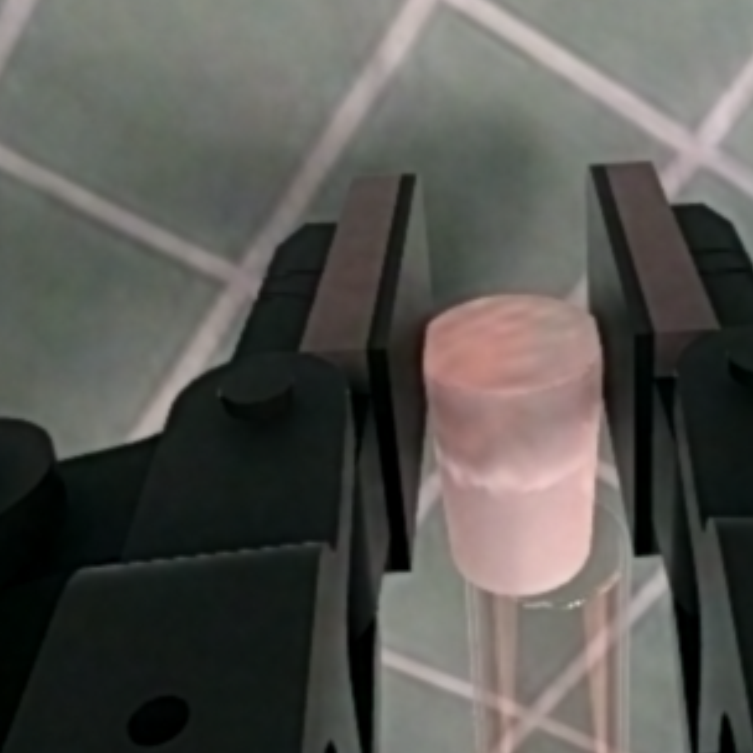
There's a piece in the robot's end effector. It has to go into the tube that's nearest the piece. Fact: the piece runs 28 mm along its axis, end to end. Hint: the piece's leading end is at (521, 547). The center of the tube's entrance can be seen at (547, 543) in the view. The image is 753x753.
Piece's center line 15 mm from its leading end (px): (516, 440)
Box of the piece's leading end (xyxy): [451, 501, 590, 599]
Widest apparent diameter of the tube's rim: 153 px
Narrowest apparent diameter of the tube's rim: 107 px
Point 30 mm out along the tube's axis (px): (541, 324)
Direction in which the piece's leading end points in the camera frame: [0.02, 0.91, 0.41]
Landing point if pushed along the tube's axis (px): (521, 563)
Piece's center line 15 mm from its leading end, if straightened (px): (516, 440)
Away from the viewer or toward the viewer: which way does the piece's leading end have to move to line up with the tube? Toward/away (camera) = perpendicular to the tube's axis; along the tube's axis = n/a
Away
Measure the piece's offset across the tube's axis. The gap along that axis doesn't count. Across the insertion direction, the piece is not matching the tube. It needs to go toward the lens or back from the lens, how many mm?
Back from the lens, 3.1 mm.
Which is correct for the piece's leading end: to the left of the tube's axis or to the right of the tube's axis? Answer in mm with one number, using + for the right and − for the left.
-3.1
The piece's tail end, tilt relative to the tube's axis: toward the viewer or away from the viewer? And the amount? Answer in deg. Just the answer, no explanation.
0.1 degrees away
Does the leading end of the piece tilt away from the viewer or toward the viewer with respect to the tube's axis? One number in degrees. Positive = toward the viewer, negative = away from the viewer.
0.1
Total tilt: 0.2 degrees
